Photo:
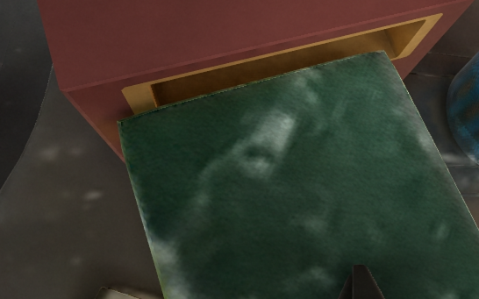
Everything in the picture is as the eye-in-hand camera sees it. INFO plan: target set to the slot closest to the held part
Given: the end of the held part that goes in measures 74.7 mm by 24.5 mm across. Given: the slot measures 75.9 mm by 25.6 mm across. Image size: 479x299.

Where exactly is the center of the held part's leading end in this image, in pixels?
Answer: (263, 95)

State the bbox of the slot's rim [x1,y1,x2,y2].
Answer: [147, 18, 428, 121]

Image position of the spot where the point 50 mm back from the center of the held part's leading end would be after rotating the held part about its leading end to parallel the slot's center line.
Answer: (324, 262)

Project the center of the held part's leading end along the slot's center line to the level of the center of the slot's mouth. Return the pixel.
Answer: (261, 89)

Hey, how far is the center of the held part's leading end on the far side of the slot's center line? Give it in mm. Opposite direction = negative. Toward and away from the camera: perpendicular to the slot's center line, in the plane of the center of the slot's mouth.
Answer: 6

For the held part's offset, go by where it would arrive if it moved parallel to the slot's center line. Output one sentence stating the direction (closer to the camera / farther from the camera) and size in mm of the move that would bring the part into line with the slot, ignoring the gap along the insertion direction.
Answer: Move it 6 mm closer to the camera.

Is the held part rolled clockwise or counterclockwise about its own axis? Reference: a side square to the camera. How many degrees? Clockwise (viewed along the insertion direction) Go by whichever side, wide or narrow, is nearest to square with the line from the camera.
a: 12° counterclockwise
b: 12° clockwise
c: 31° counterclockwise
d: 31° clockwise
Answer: b

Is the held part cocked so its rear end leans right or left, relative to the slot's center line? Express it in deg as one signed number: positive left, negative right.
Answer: -2

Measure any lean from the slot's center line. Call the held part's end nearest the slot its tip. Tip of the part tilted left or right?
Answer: Left

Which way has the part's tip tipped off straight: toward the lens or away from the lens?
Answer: Away from the lens, by 4°.
